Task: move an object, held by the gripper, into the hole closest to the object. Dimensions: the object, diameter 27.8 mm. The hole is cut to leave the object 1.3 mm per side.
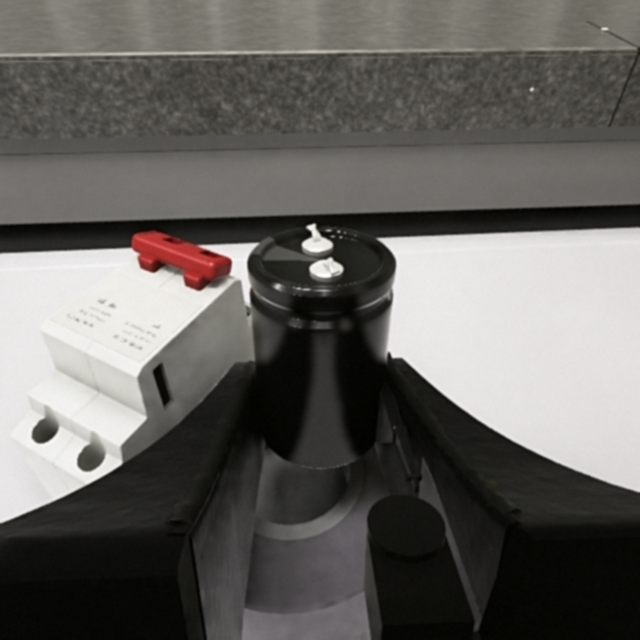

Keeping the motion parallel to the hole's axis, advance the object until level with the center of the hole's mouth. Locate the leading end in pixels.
(319, 466)

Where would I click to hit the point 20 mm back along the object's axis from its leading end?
(320, 357)

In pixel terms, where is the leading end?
(320, 424)

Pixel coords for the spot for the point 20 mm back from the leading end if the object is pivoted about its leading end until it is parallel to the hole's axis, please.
(321, 367)

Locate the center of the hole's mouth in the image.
(291, 467)

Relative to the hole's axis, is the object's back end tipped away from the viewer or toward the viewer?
away

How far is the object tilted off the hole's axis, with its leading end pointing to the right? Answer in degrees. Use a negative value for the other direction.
0

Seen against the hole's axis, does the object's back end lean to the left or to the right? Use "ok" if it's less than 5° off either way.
ok

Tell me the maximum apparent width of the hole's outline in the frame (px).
118 px

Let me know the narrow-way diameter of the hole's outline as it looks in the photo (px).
105 px

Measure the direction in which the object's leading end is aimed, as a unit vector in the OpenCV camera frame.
[-0.01, 0.83, 0.56]

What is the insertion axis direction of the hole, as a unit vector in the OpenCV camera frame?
[-0.01, 0.73, 0.68]

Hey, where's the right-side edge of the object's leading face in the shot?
(379, 423)

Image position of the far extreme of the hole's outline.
(291, 419)
